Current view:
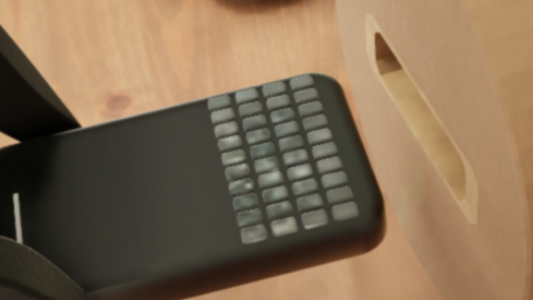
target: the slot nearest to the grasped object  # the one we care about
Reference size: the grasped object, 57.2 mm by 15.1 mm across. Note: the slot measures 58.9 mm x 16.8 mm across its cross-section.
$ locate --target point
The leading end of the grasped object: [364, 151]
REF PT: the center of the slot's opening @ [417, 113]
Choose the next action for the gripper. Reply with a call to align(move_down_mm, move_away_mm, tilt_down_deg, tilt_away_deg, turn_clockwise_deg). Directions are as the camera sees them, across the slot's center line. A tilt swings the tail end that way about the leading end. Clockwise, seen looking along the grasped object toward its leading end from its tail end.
align(-5.5, 9.8, 4, -7, 0)
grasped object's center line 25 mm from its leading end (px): [269, 175]
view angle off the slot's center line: 73°
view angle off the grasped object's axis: 83°
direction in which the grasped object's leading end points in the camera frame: [0.97, -0.24, 0.05]
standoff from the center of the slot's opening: 19.7 mm
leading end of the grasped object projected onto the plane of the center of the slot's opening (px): [434, 129]
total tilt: 8°
